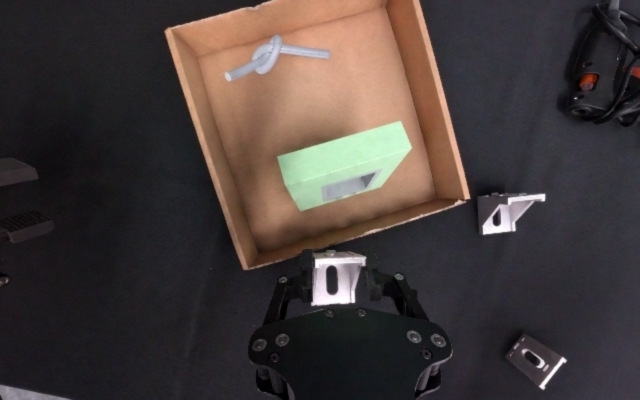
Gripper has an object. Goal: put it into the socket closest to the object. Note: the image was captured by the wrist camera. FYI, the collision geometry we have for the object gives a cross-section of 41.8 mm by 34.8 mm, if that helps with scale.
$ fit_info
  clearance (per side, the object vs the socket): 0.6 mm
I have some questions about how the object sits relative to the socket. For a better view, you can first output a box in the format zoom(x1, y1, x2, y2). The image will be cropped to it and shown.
zoom(230, 140, 450, 360)
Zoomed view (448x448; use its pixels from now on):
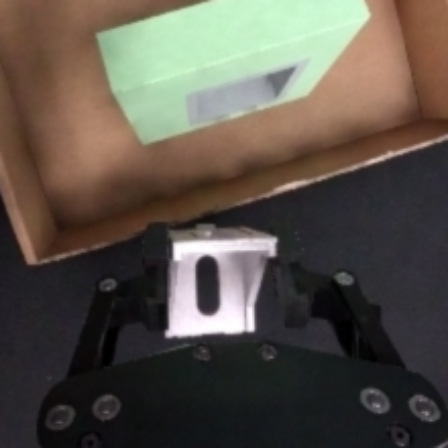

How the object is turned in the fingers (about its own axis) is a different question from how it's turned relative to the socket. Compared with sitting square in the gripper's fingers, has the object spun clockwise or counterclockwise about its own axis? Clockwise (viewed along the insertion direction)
clockwise

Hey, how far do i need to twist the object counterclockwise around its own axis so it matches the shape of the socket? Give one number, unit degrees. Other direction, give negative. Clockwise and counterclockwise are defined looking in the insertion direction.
8

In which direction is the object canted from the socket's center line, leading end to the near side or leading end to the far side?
near side

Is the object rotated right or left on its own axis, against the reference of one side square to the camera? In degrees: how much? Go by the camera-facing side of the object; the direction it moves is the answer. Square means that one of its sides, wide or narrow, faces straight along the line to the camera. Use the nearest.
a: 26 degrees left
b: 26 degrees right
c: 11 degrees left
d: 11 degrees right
d

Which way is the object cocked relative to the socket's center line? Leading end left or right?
right

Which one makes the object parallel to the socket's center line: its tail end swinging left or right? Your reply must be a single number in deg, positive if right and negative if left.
16

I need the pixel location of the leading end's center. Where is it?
x=213, y=227

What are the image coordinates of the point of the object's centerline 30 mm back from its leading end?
x=216, y=312

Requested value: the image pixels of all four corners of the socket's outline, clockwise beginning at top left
x=197, y=95, x=297, y=65, x=277, y=98, x=197, y=123

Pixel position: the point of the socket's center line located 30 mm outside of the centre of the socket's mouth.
x=267, y=171

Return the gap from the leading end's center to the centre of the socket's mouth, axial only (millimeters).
43.3 mm

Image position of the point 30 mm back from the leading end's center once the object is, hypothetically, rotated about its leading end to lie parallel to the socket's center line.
x=238, y=310

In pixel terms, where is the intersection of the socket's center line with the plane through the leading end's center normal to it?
x=279, y=206

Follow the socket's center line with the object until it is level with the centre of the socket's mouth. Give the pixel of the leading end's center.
x=178, y=117

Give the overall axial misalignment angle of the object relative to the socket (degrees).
16 degrees
